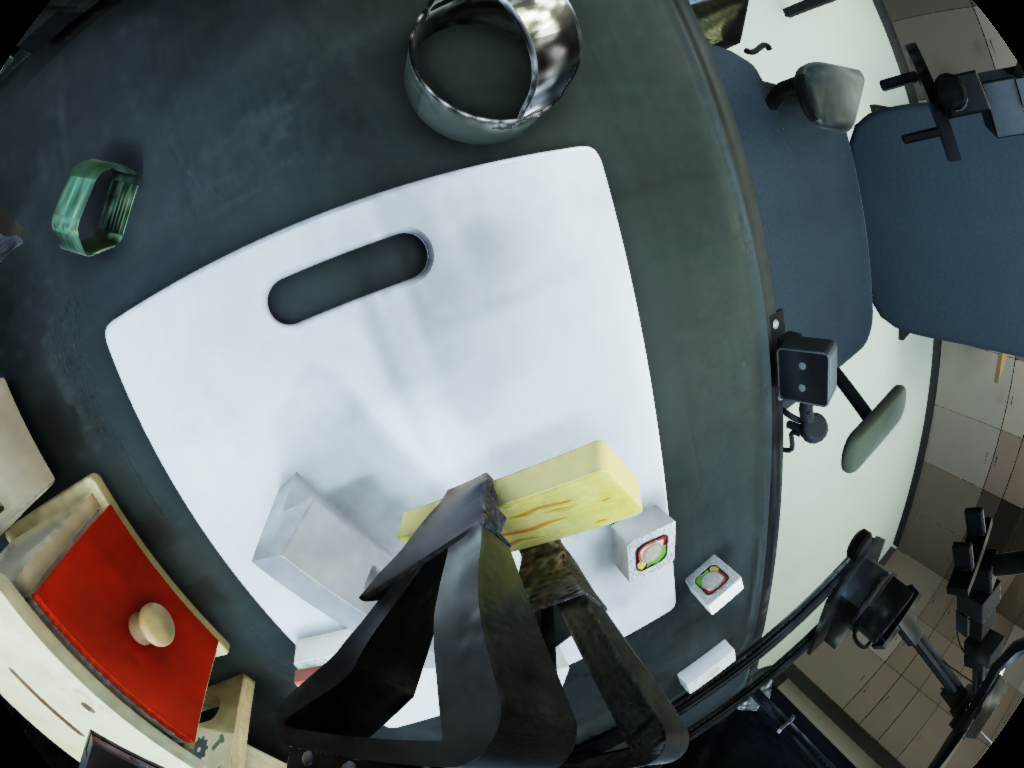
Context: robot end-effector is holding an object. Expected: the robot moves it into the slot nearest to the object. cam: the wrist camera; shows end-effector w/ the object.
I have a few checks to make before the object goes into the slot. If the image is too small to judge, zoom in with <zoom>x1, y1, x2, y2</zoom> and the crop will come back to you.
<zoom>360, 300, 770, 710</zoom>
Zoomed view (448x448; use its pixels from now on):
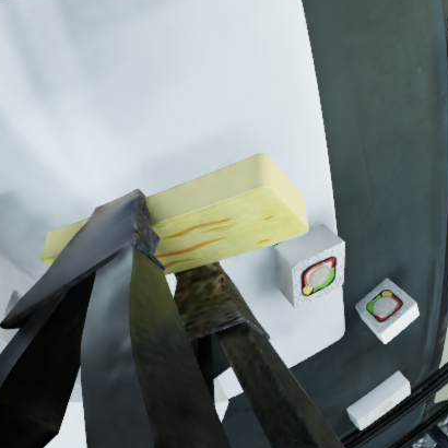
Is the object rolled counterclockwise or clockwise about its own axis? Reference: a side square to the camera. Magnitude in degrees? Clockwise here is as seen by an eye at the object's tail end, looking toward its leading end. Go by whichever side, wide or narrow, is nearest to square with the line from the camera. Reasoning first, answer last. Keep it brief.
Across its leading end, its midline runs from [67, 277] to [72, 249]
Square to the camera, that would run from [74, 278] to [65, 248]
So it's rolled about 36° clockwise
Answer: Clockwise, 36 degrees
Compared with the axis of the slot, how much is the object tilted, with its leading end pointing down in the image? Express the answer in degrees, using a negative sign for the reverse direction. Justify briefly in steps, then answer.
Leading end at [70, 263]
50 mm back along its center line: [201, 224]
If it were straight, that would be at [200, 226]
The difference has a component of 1.3 px up in the image
At about 3.74 px/mm, that's 1.3 / 3.74 = 0.3 mm
Its tail end leans asin(0.3 / 50) = 0° that way
Answer: 0
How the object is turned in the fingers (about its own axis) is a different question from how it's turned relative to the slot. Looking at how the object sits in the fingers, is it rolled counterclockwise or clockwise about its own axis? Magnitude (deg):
Counterclockwise, 6 degrees
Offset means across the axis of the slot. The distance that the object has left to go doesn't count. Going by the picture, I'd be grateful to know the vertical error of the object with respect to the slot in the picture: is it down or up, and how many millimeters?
Up, 17.6 mm
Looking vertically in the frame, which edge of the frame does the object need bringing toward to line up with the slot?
The bottom edge
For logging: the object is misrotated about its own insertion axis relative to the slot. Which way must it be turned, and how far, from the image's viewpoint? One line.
clockwise 10 degrees
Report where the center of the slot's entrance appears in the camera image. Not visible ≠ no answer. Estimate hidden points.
[35, 320]
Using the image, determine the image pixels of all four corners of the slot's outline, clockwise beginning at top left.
[14, 289], [64, 324], [56, 349], [3, 314]
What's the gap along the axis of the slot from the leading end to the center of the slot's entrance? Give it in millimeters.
28.2 mm
